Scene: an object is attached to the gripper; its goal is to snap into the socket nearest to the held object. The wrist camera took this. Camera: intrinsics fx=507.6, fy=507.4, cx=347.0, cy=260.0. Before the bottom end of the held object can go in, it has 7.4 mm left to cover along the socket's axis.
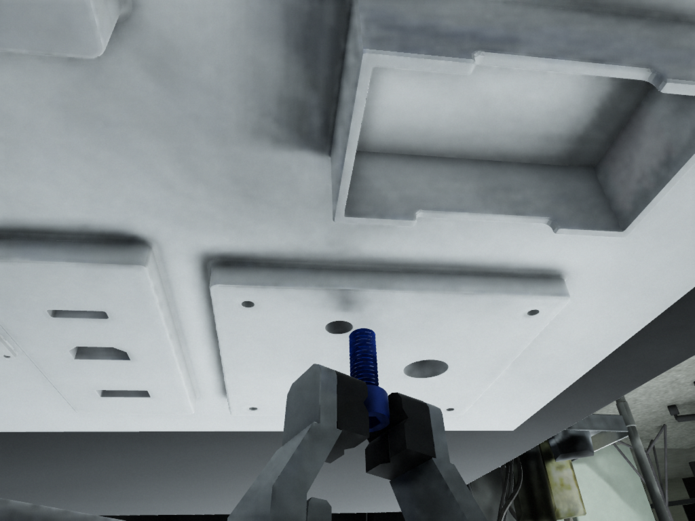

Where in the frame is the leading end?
[362, 335]

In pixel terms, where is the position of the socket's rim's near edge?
[338, 321]

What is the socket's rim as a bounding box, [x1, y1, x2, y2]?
[325, 321, 352, 334]

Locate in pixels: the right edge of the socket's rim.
[352, 327]

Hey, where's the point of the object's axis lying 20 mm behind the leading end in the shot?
[365, 394]

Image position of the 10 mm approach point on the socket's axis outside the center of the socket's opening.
[339, 355]

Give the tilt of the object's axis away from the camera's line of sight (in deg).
54.8 degrees

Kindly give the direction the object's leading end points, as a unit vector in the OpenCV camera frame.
[-0.02, -0.72, 0.69]

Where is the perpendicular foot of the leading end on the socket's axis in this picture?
[339, 348]

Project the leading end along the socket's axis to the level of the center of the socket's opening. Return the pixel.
[360, 314]

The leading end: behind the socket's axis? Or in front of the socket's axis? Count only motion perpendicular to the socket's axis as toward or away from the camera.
in front

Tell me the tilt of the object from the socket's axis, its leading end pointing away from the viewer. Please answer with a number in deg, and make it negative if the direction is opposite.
8.1

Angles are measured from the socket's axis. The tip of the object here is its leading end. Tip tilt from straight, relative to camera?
8.1° away from the camera.

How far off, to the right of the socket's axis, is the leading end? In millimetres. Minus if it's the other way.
7.2

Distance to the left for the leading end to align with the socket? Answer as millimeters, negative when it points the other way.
7.2

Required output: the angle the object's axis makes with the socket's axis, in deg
8.2 degrees
